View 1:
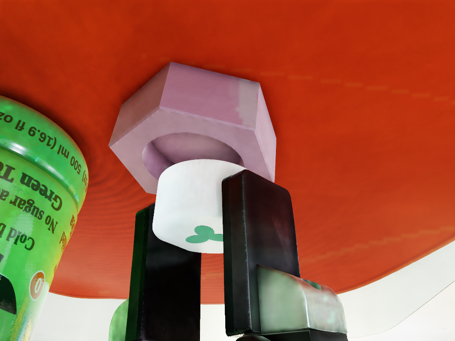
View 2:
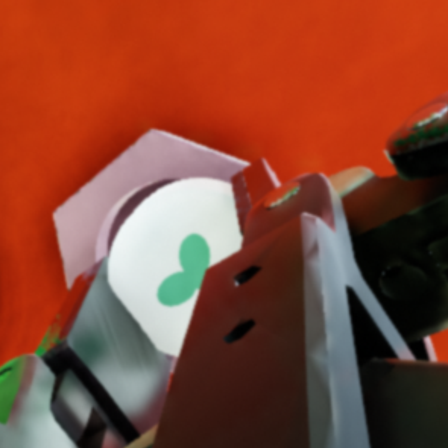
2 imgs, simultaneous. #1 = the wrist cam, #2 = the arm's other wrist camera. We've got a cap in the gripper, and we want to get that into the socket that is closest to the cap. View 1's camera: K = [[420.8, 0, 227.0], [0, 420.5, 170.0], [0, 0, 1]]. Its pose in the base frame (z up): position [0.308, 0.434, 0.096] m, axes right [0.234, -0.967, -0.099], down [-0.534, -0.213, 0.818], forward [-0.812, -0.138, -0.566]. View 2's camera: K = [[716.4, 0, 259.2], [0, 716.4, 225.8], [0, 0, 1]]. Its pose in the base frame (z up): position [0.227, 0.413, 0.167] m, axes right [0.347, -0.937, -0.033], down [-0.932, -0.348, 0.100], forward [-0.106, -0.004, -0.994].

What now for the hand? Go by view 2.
Swing the cap's back end 2° left and 5° toward the top of the picture, pivoting on its leading end. Move the cap 6.7 mm left and 1.6 mm toward the bottom of the picture. Then slide it straight in.
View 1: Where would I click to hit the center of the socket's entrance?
(193, 165)
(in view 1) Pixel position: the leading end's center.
(210, 184)
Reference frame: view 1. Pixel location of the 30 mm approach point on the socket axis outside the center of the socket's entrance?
(177, 255)
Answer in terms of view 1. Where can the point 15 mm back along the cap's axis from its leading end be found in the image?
(206, 232)
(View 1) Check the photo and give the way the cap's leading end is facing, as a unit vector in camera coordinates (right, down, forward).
[0.05, -0.86, 0.50]
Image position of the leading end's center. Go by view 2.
(201, 255)
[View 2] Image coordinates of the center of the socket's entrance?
(173, 257)
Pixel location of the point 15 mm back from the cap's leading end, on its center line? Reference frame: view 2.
(195, 275)
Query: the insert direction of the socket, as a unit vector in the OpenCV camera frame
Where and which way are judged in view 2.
[0.03, -0.10, 0.99]
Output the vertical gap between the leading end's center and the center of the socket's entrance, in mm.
8.0 mm
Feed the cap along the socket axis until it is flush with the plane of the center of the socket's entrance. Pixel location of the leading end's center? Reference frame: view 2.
(206, 250)
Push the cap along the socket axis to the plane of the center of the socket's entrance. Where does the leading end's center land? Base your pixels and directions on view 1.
(213, 162)
